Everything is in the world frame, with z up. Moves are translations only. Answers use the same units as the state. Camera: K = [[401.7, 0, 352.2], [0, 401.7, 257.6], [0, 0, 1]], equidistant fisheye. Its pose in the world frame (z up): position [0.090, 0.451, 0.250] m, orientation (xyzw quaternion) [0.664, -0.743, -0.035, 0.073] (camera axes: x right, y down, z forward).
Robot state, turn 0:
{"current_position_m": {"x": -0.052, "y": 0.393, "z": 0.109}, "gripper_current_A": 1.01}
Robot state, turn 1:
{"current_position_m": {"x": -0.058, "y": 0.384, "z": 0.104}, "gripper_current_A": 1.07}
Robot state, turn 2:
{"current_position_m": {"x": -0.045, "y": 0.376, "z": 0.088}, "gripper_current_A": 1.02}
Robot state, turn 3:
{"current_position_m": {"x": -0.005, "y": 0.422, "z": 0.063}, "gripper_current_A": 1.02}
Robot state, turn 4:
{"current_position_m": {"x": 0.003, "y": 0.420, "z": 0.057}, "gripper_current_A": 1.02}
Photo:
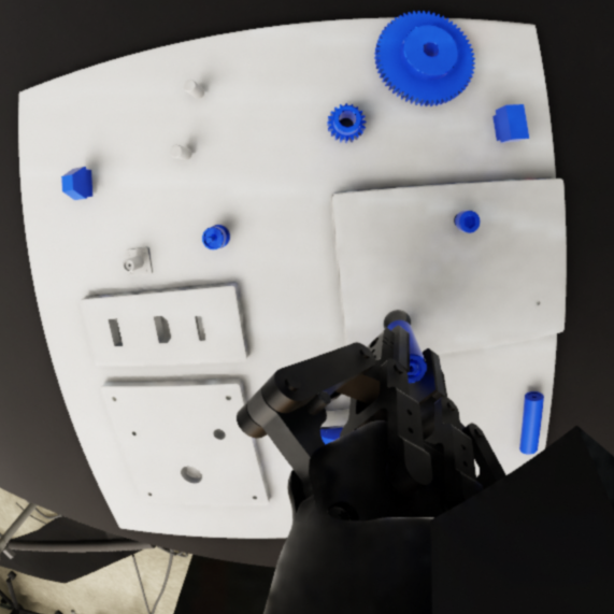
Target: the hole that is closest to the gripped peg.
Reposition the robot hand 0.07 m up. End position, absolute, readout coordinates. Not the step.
{"x": 0.003, "y": 0.420, "z": 0.127}
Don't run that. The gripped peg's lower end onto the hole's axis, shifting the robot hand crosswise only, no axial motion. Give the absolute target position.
{"x": 0.008, "y": 0.420, "z": 0.057}
